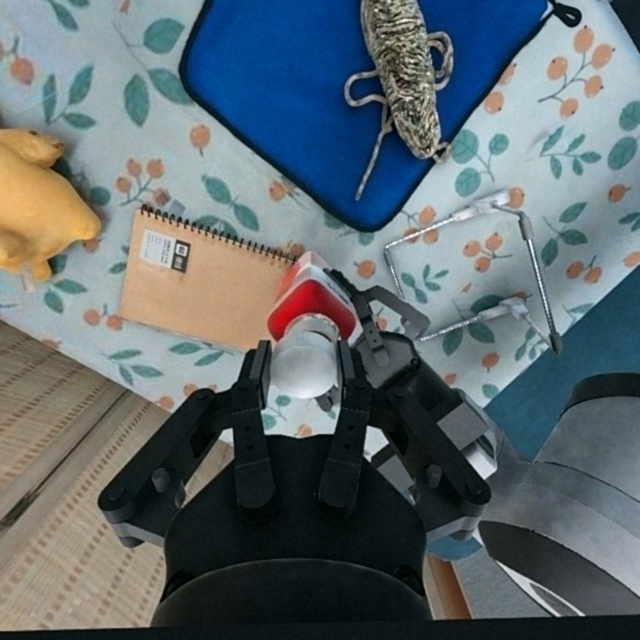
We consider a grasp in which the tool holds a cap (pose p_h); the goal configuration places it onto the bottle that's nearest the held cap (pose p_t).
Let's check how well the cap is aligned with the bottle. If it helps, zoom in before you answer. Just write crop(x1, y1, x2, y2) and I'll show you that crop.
crop(250, 300, 370, 420)
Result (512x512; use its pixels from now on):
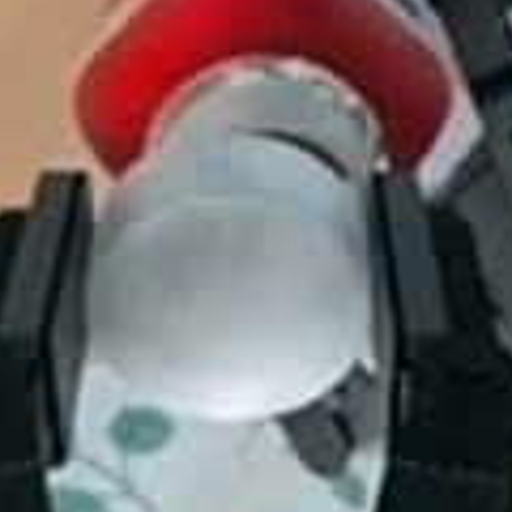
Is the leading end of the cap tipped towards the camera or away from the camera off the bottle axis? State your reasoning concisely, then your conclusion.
Leading end at (231, 246)
10 mm back along its center line: (229, 289)
If it were straight, that would be at (230, 279)
The difference has a component of 10.2 px away from the camera
At about 6.13 px/mm, that's 10.2 / 6.13 = 1.7 mm
Its rear end leans asin(1.7 / 10) = 10° that way, so its leading end points towards the camera
=> towards
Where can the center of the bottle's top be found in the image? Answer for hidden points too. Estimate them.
(265, 219)
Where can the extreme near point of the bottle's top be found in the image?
(266, 120)
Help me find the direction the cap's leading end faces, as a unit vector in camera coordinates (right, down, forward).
[-0.02, -0.52, 0.85]
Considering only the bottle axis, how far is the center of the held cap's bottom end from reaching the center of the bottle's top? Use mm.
7.5 mm
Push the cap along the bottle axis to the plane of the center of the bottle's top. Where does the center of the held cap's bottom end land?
(232, 222)
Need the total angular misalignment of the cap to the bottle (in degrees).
10
